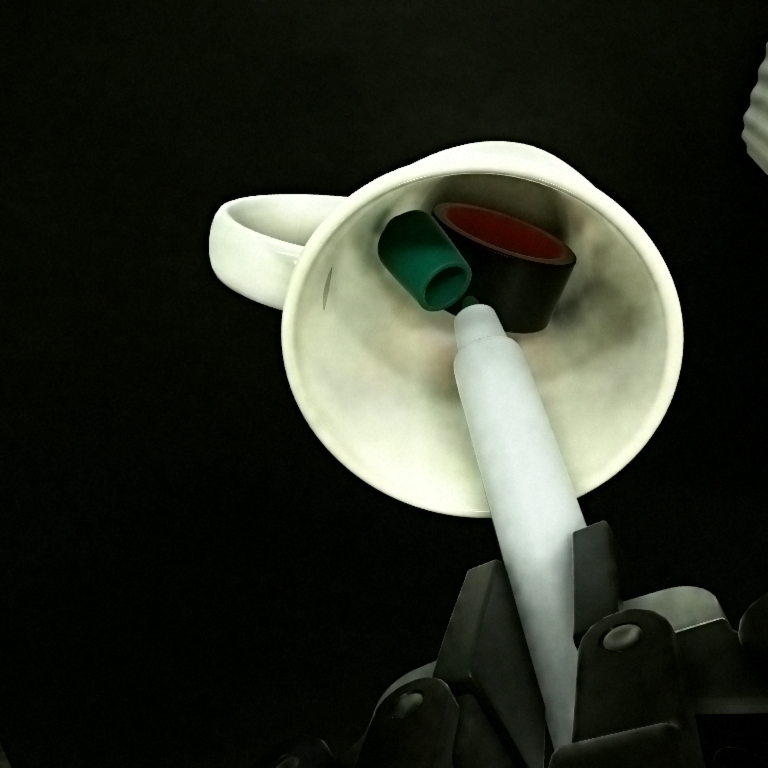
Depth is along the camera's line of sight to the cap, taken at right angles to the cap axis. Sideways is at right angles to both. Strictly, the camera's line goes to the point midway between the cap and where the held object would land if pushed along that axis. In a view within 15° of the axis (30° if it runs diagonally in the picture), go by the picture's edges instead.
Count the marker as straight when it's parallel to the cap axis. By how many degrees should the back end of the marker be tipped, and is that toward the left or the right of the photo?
15°, toward the right.
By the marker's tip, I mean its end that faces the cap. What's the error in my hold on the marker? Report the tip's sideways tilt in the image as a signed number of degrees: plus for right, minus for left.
15°
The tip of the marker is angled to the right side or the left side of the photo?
It is angled to the right side.
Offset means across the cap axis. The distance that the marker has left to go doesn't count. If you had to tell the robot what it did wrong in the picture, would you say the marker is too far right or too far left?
I'd say it's too far right.
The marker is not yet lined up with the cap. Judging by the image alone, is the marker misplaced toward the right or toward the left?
Toward the right
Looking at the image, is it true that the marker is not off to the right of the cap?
No
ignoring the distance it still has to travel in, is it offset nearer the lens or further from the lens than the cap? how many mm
further from the lens, 6 mm
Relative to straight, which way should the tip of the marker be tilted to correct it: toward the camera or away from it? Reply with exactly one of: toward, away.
toward
